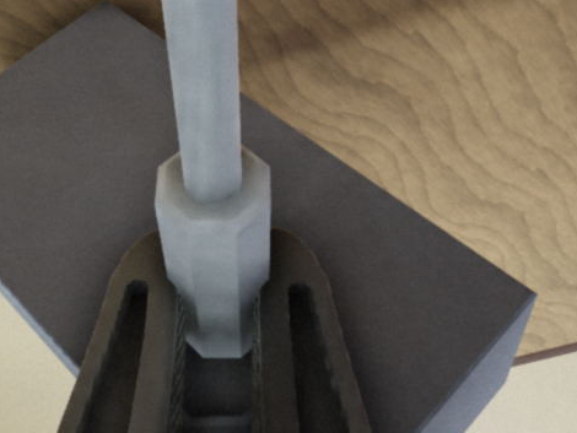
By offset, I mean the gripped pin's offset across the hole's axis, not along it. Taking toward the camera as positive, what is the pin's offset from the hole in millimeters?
-2.3 mm
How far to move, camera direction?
2.3 mm toward the camera.
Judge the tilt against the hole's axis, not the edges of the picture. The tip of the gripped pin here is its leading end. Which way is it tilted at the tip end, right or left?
left
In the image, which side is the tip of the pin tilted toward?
Left
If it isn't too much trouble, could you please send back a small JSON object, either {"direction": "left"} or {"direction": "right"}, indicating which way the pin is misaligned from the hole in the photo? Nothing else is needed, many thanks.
{"direction": "right"}
